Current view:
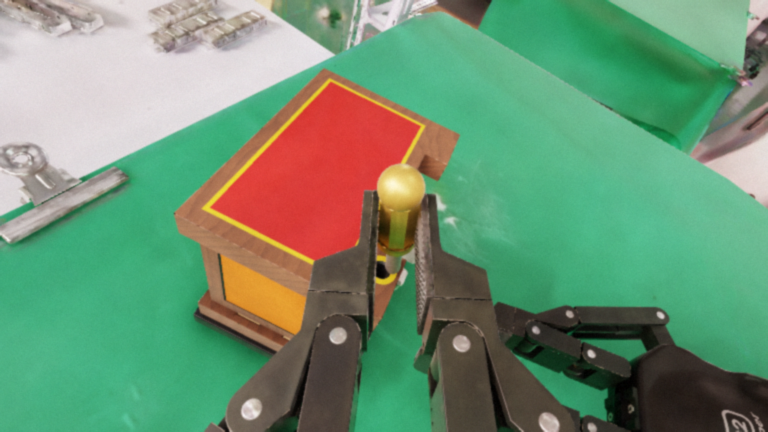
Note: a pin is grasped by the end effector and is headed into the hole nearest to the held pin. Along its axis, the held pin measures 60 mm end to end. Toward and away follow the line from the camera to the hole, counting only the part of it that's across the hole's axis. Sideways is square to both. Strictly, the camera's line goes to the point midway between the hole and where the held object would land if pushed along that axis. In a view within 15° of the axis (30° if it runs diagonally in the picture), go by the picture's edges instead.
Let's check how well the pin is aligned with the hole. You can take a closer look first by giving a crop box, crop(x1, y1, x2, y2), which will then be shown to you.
crop(340, 230, 440, 330)
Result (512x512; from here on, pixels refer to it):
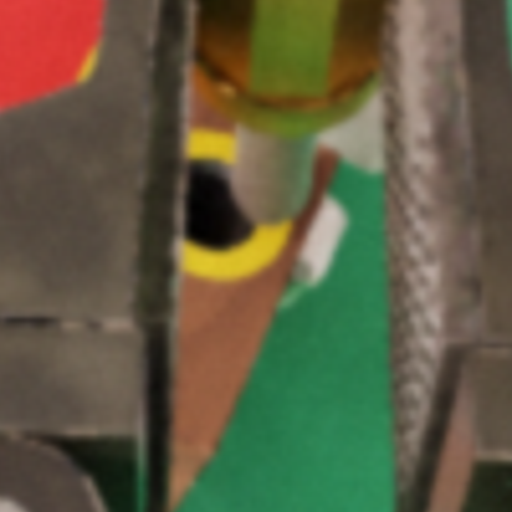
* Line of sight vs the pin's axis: 27 degrees
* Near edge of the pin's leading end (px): (254, 231)
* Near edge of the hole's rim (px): (190, 238)
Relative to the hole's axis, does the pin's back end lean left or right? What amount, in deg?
Left, 11 degrees
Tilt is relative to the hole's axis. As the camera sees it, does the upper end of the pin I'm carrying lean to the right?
No
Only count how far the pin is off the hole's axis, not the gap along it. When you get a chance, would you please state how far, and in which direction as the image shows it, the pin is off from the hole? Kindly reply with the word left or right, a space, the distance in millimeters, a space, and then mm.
right 3.9 mm
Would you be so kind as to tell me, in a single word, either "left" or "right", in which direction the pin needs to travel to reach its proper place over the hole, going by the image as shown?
left
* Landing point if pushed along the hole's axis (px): (265, 211)
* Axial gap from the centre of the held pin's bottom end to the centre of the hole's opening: 1.0 mm
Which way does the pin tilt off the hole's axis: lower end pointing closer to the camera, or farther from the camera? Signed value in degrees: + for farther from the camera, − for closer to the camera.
8
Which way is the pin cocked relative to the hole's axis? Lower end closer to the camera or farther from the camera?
Farther
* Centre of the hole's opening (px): (211, 203)
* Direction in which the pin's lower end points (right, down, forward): [-0.03, 0.56, 0.83]
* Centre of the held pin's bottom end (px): (268, 205)
